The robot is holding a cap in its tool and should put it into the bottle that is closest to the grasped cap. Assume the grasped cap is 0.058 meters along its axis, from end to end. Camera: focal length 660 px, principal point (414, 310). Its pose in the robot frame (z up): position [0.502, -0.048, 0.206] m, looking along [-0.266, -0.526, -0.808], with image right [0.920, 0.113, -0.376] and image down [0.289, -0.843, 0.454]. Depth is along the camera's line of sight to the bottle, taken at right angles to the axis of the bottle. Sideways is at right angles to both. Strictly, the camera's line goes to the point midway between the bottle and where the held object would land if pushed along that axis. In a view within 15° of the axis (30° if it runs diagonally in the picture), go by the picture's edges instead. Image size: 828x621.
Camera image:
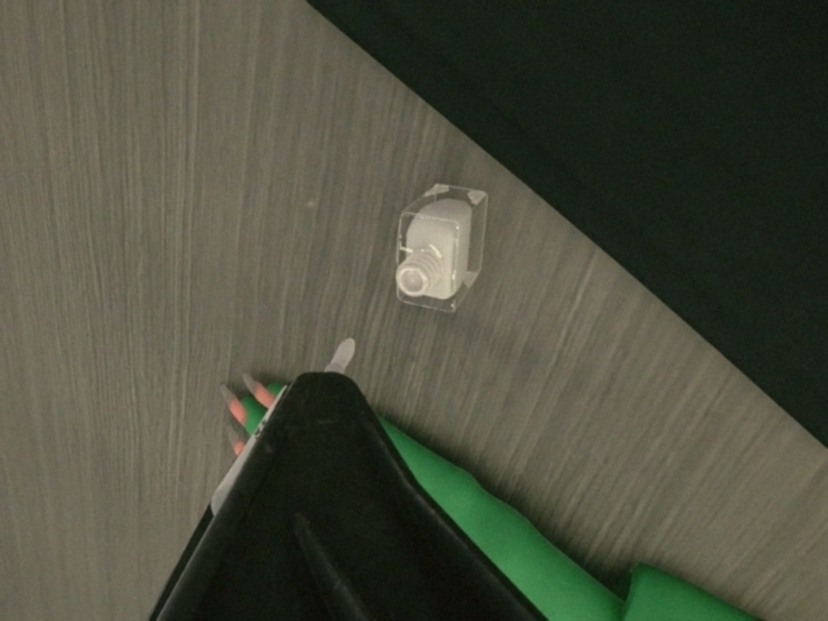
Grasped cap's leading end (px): (350, 342)
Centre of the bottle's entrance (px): (411, 281)
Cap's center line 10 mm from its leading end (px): (338, 365)
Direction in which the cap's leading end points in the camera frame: [0.22, -0.50, 0.84]
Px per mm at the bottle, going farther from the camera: 2.8
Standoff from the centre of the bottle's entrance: 0.039 m
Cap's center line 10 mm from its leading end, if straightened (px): (331, 363)
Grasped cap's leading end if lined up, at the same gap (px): (351, 348)
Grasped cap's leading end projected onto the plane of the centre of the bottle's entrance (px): (411, 276)

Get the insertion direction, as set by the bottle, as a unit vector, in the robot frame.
[0.00, 0.00, -1.00]

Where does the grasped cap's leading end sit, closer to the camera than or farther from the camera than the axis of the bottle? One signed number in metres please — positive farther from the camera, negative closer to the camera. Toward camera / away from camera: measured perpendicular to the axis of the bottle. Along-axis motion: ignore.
-0.001

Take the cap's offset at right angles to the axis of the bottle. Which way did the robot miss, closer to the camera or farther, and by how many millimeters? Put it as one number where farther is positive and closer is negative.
-1 mm

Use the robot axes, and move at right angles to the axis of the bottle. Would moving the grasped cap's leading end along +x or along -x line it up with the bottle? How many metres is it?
0.000 m

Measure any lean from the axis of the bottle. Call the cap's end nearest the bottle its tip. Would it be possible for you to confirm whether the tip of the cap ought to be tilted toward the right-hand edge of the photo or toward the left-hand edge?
It ought to be tilted toward the right-hand edge.

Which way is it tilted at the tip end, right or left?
left

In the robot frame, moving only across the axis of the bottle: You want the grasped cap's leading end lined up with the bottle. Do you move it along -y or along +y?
-y

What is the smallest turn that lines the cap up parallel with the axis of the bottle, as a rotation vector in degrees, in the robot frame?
[0, -9, 0]
